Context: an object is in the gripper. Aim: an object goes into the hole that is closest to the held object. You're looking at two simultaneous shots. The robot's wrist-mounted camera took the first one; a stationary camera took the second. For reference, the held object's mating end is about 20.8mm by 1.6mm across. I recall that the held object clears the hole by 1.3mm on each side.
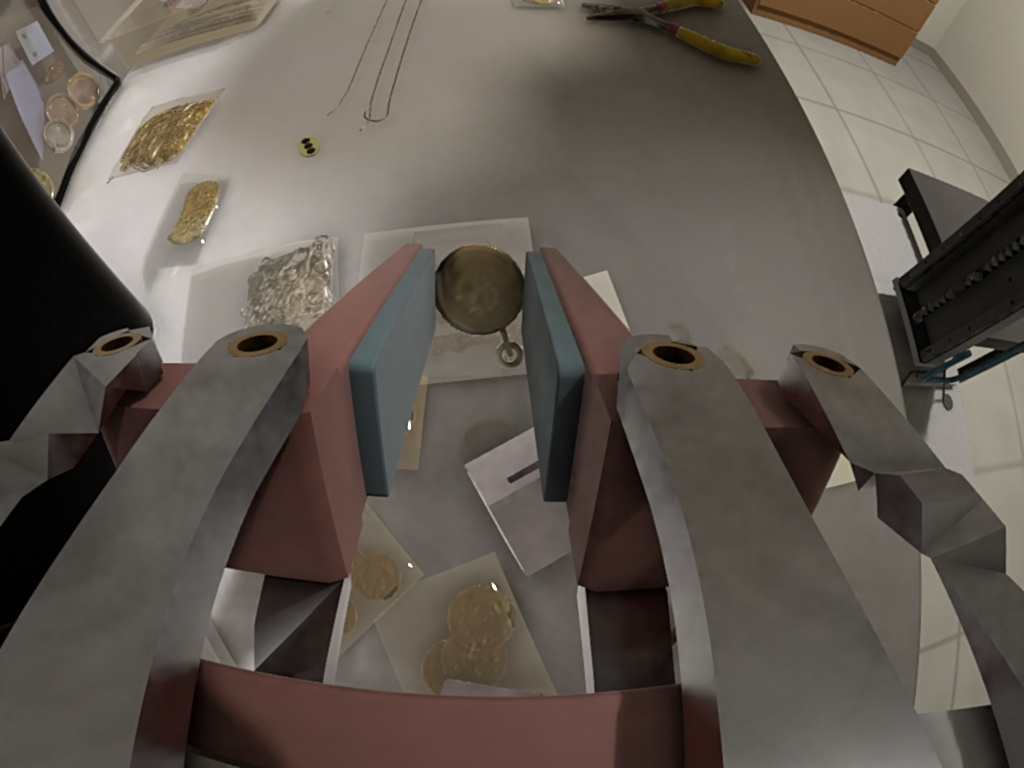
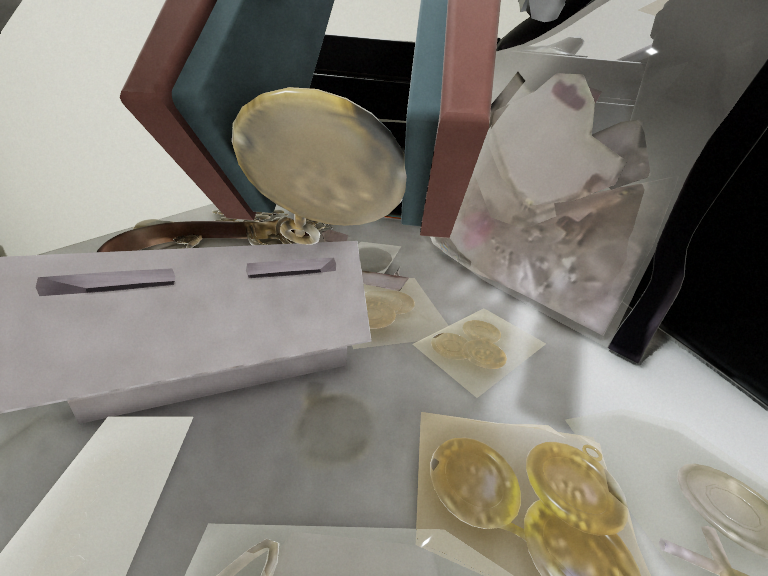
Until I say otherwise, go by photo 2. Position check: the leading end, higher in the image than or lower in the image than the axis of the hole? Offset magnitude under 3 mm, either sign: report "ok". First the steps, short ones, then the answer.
Leading end at (297, 241), hole at (293, 267)
Gap along the axis ≈ 26.0 mm
Pushed straight in, it lands at (284, 266)
Its miss has a component of 0.2 px up in the image
Scale that way ≈ 3.72 px/mm
Offset = 0.2 / 3.72 = 0.1 mm
Final answer: ok
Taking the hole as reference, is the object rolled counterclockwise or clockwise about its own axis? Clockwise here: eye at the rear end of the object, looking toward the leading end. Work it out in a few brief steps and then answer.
Across its leading end, its midline runs from (282, 236) to (312, 245)
Matched to the hole, that would run from (281, 241) to (312, 240)
So it's rolled about 20° clockwise
Final answer: Clockwise
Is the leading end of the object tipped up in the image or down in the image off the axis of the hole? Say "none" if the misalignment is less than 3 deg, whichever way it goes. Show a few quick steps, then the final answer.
Leading end at (297, 241)
30 mm back along its center line: (345, 117)
If it were straight, that would be at (340, 157)
The difference has a component of 43.4 px up in the image
At about 9.77 px/mm, that's 43.4 / 9.77 = 4.4 mm
Its rear end leans asin(4.4 / 30) = 8° that way, so its leading end points down in the image
Final answer: Down
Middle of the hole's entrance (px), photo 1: (546, 459)
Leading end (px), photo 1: (515, 367)
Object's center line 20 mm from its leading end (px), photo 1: (480, 293)
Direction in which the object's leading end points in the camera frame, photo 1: [0.39, 0.81, 0.43]
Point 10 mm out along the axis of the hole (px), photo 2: (299, 259)
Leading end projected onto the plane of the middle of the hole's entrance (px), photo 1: (555, 455)
